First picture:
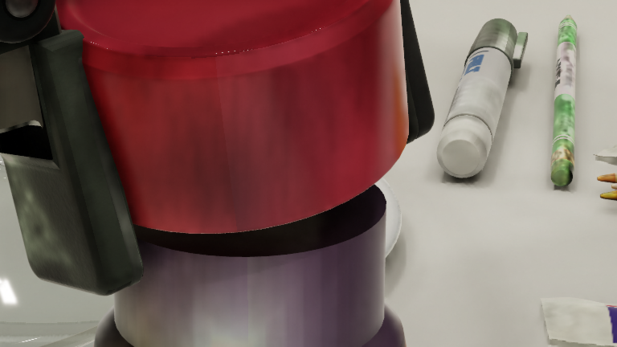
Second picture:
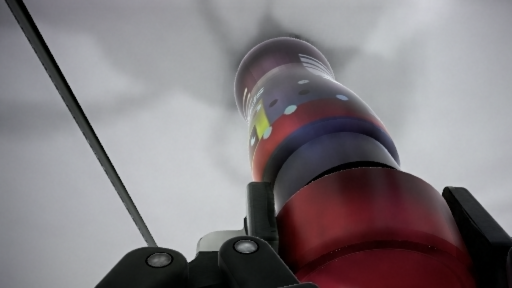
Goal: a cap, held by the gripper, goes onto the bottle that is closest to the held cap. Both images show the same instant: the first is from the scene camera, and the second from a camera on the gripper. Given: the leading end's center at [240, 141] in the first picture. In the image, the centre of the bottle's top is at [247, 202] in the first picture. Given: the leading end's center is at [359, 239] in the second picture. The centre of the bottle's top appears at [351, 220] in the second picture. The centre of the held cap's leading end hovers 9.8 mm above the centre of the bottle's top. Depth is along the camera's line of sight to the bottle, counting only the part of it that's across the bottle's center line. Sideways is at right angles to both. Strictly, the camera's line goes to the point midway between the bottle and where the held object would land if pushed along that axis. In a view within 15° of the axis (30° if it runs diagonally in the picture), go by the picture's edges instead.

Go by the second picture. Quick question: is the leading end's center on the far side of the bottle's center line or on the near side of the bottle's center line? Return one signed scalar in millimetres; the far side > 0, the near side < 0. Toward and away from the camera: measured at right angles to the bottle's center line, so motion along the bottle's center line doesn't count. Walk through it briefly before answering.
The second picture: leading end at [359, 239], bottle at [351, 220]
The first picture: leading end at [240, 141], bottle at [247, 202]
Let g be the gap along the axis, d the offset away from the second picture's camera, and s the offset to the right in the second picture
s ≈ -0.3 mm
In the second picture it looks 5.7 mm out along the axis: 0.65 g + 0.76 d = 5.7
In the first picture it looks 9.1 mm out along the axis: 0.93 g - 0.16 d + 0.33 s = 9.1
Solving: g = 9.7 mm, d = -0.8 mm
So: -0.8
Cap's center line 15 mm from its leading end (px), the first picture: [228, 51]
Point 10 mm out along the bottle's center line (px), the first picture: [246, 140]
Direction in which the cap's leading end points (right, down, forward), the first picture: [0.09, 0.86, 0.50]
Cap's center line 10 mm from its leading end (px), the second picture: [364, 264]
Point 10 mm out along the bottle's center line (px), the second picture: [362, 241]
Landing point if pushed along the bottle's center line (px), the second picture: [349, 218]
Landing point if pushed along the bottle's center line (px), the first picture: [241, 202]
